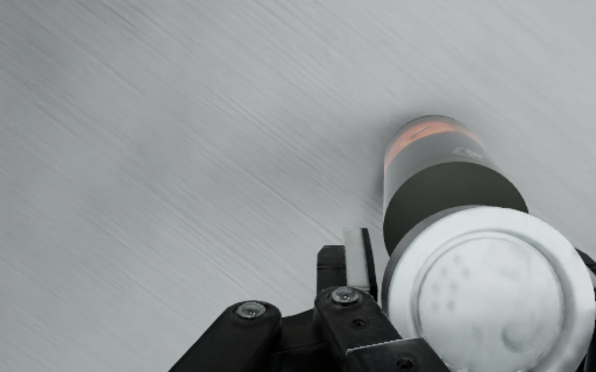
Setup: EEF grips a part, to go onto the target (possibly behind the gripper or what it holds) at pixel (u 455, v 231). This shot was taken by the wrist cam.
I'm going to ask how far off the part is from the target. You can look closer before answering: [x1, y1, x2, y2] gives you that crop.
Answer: [276, 52, 596, 372]
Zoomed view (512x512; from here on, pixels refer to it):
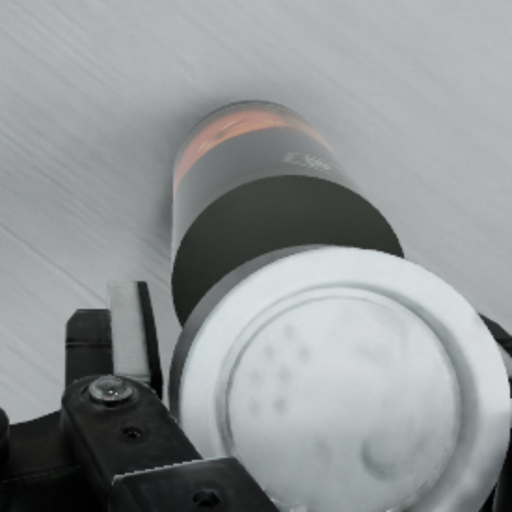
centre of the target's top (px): (287, 286)
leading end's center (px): (317, 392)
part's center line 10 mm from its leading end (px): (338, 408)
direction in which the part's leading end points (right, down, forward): [0.03, -0.01, 1.00]
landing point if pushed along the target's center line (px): (286, 289)
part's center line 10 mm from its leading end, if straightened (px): (328, 429)
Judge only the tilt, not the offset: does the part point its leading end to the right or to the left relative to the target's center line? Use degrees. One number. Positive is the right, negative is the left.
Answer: -11
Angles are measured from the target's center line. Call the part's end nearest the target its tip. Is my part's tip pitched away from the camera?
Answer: Yes.
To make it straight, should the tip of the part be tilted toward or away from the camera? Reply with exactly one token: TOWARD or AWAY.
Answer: TOWARD
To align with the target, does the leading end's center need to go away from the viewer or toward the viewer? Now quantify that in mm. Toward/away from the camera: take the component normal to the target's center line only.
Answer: 0.5 mm toward
